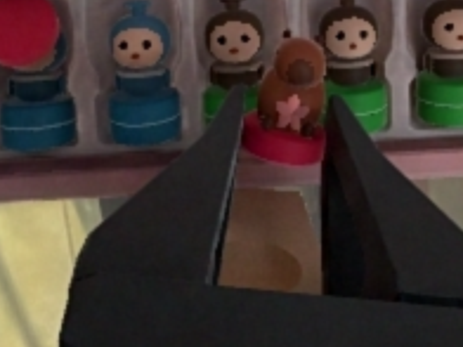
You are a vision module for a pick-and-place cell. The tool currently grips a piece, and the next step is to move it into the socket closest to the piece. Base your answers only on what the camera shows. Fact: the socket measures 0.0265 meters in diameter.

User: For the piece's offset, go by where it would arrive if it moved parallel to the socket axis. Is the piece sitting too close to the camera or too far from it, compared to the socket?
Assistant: Too close

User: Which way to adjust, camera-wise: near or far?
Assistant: Far.

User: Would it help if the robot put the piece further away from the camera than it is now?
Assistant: Yes

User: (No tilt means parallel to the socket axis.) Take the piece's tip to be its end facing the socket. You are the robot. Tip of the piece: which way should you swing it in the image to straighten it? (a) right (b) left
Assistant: a

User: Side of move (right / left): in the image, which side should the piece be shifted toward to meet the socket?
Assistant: Left

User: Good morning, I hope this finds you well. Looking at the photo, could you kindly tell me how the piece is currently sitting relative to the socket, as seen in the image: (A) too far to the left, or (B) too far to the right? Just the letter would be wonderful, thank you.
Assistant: B

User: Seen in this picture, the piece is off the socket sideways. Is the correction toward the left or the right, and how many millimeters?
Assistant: Toward the left, 3 mm
